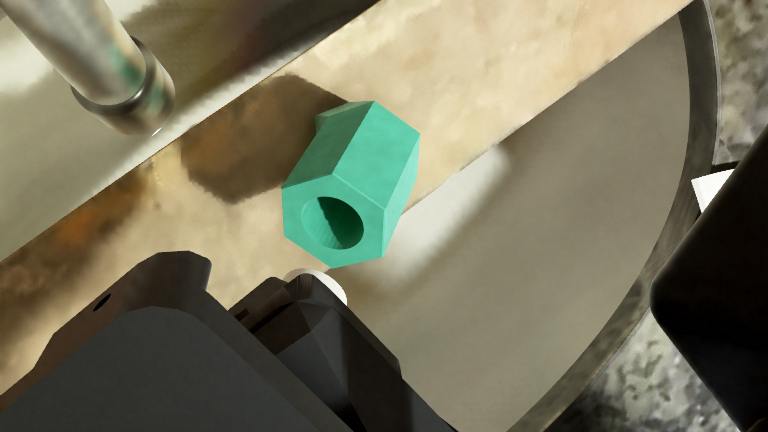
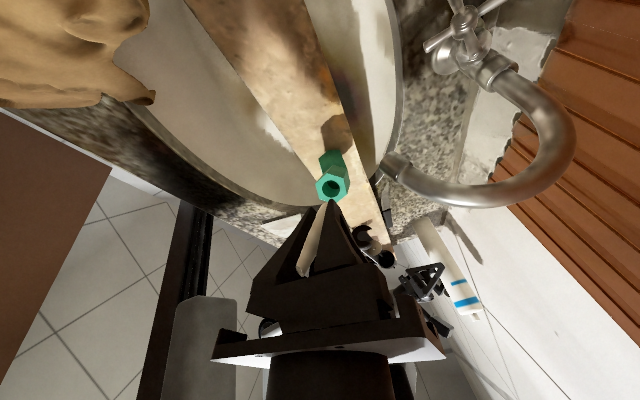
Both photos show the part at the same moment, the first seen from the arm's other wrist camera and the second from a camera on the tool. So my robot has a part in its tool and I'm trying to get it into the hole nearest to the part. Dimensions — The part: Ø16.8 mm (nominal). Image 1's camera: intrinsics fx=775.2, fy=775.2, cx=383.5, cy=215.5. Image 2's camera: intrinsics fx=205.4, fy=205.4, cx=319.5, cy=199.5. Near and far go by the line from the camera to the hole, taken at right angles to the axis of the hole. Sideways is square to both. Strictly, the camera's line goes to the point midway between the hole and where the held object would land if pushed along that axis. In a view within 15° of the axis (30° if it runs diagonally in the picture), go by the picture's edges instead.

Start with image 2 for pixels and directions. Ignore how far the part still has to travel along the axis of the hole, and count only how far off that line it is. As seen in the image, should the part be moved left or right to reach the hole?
Left

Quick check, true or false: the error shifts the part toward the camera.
False
